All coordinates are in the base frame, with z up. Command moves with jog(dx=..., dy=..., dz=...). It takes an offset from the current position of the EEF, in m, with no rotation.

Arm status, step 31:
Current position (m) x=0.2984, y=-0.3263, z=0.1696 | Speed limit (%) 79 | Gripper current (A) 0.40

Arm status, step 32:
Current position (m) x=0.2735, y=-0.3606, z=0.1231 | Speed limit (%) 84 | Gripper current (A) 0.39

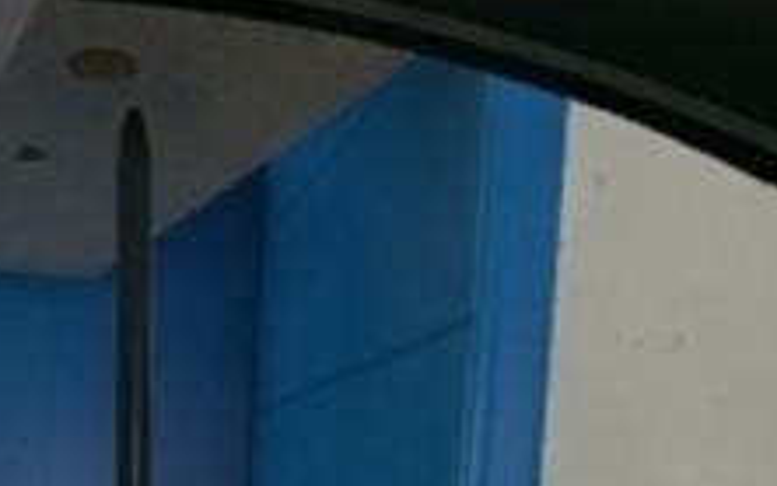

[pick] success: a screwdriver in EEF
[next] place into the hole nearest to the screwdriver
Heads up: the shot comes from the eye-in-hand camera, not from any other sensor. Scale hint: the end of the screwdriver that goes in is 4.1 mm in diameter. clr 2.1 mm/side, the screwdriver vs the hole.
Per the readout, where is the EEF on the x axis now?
0.2735 m
